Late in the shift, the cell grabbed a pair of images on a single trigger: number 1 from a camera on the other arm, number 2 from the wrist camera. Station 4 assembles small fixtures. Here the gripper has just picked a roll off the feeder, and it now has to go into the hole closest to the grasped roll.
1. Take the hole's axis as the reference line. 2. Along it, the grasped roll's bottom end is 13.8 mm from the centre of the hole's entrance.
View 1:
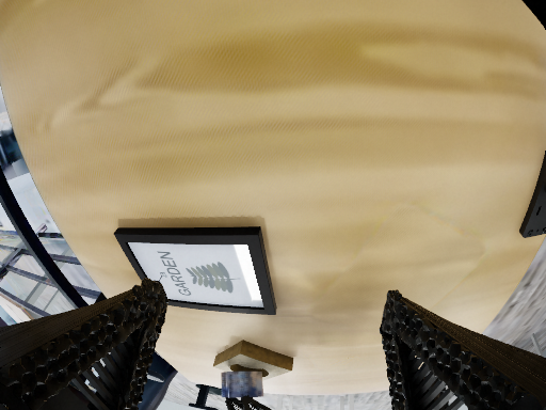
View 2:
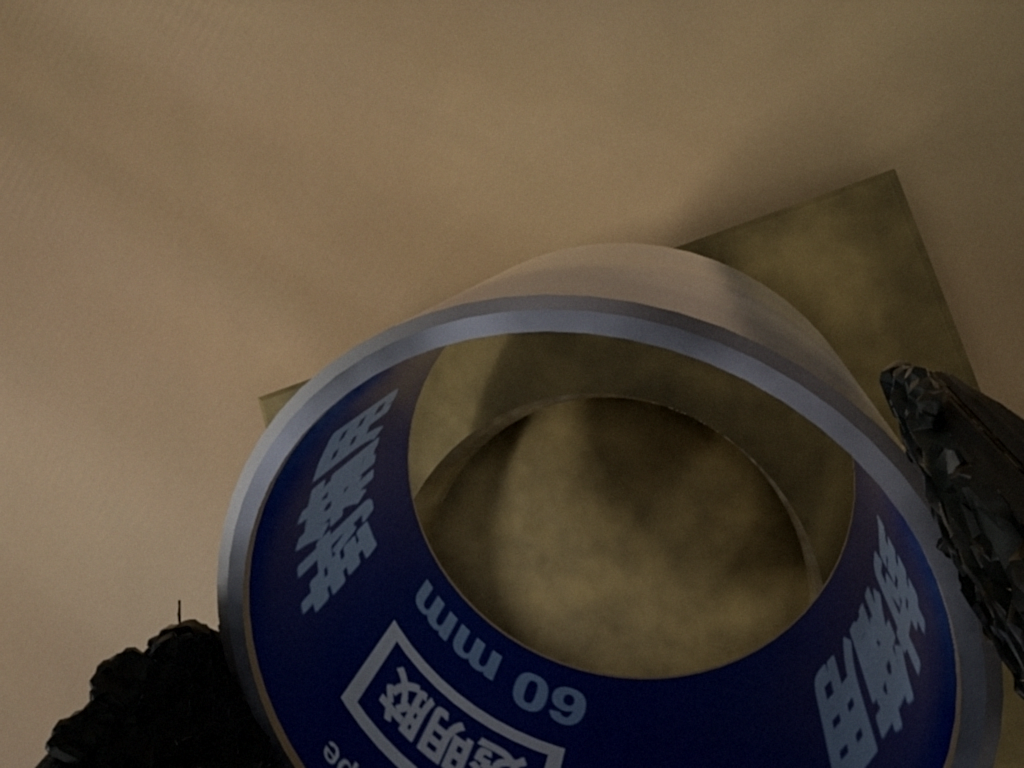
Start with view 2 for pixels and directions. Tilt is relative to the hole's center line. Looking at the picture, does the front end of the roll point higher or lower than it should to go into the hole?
higher
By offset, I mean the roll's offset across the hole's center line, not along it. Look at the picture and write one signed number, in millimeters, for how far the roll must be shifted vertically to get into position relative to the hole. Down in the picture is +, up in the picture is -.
+25.5 mm
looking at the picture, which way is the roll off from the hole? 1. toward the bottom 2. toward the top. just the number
2
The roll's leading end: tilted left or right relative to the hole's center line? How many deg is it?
right, 1°
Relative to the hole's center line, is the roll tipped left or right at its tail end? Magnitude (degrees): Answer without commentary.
left, 1°
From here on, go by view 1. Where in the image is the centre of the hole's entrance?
(249, 371)
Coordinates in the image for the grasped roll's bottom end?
(241, 372)
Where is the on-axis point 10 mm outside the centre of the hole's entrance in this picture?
(248, 375)
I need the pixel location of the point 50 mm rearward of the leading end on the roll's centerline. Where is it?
(242, 395)
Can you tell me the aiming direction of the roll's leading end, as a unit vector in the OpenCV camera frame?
[-0.08, -0.74, 0.67]
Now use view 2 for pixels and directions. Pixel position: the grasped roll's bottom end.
(615, 486)
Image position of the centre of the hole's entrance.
(592, 612)
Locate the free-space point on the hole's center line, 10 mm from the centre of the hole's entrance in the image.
(585, 626)
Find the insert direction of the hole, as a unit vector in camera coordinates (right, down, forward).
[0.24, 0.05, 0.97]
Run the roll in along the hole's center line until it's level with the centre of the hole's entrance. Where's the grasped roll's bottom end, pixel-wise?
(623, 480)
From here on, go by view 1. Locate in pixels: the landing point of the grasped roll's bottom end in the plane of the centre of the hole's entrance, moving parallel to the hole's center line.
(242, 366)
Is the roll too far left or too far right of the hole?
left
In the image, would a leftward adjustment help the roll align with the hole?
No
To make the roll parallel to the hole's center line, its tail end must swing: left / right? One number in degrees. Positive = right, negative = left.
-13
